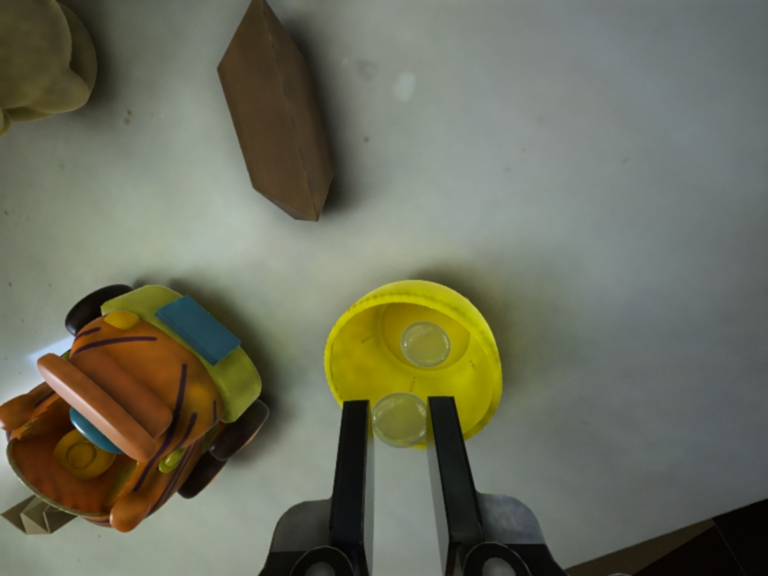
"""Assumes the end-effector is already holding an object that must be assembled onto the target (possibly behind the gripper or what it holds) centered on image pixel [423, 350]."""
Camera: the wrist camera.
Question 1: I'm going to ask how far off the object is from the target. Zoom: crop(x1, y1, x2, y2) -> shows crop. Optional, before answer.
crop(320, 300, 480, 460)
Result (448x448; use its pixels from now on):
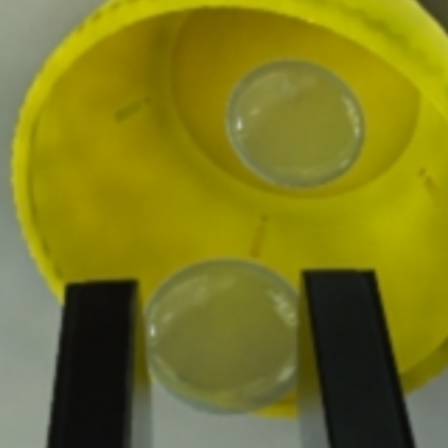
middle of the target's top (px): (288, 142)
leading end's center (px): (226, 319)
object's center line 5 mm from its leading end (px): (227, 355)
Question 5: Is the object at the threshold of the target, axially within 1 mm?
no
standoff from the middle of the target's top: 32.9 mm
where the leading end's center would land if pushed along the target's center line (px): (278, 162)
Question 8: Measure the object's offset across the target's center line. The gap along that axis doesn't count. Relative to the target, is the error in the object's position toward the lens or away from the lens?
Away from the lens
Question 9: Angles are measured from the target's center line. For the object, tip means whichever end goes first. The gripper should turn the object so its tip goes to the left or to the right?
So the tip goes to the right.
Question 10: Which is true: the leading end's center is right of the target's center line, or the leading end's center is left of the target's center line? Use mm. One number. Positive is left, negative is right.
0.6
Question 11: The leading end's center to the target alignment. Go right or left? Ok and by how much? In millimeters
right, 0.6 mm
